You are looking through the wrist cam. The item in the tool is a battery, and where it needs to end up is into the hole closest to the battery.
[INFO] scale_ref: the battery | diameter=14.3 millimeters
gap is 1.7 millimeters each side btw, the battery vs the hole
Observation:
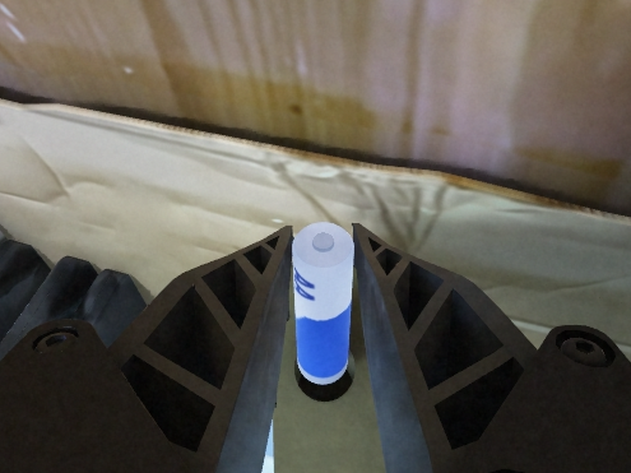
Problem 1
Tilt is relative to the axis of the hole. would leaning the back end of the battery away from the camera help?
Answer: no

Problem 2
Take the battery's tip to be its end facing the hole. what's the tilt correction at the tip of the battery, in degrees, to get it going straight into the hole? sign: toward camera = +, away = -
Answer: -11°

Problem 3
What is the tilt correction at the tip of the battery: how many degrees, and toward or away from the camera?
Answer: 11° away from the camera

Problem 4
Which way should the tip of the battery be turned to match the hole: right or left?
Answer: Right
